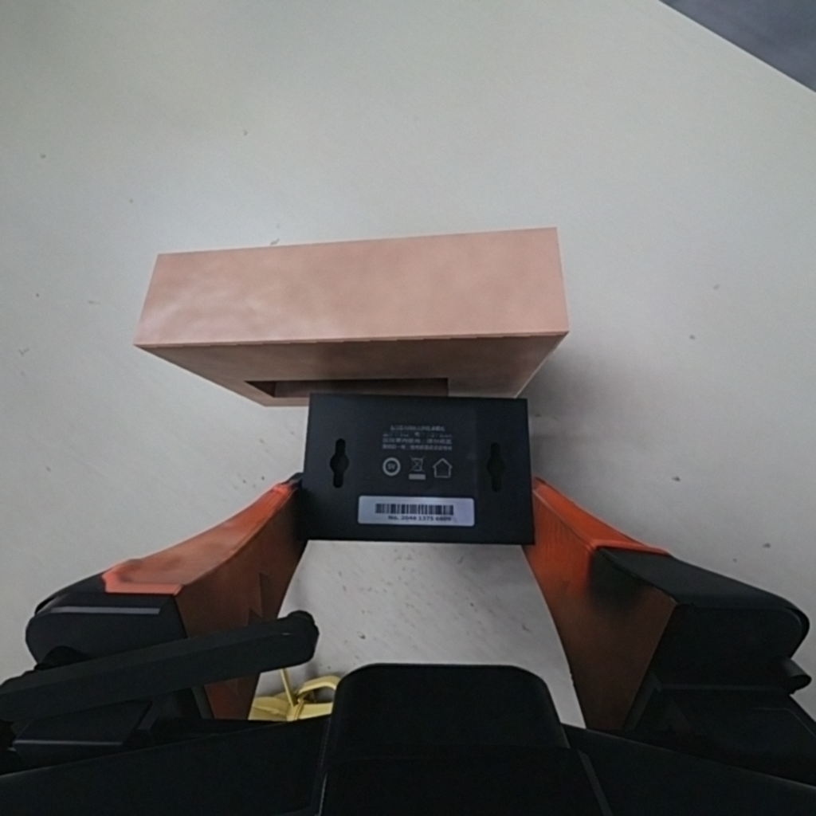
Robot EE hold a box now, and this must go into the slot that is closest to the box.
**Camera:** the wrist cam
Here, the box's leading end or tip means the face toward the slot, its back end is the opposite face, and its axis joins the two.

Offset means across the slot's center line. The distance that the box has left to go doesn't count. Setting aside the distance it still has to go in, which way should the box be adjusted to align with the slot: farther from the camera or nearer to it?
Farther

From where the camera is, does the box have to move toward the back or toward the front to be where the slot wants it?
back

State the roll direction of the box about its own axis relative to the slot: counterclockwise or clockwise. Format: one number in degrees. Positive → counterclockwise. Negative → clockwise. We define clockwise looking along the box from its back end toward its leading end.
-7

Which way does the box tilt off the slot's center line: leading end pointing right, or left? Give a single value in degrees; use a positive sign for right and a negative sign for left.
0

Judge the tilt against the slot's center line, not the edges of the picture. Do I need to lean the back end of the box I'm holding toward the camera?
Yes.

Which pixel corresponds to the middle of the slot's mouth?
[351, 389]

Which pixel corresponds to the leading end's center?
[417, 401]

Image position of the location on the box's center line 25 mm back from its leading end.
[416, 463]

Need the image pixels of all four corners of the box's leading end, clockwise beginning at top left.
[309, 392], [527, 398], [507, 409], [325, 404]

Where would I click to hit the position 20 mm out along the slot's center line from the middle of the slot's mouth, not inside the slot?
[347, 435]

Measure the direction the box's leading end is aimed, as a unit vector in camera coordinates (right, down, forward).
[0.02, -0.98, 0.19]

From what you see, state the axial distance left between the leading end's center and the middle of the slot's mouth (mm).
6

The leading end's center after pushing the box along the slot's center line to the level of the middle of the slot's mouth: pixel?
[417, 388]
